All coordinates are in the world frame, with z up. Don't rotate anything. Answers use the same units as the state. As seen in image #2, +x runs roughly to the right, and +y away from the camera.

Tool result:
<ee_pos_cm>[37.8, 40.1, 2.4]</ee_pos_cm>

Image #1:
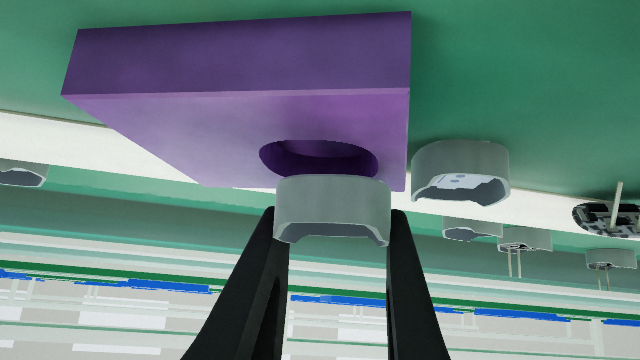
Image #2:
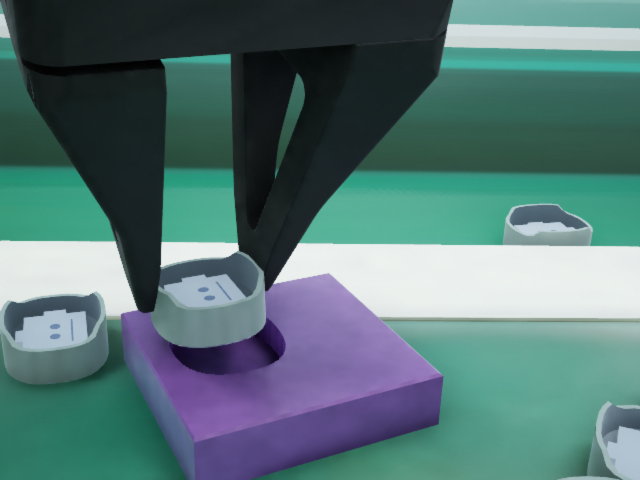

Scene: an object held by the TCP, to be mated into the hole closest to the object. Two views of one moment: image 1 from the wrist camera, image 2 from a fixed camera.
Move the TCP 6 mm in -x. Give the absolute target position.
[37.2, 40.1, 2.4]
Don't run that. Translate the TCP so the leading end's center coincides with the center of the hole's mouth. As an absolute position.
[38.2, 40.0, 1.9]
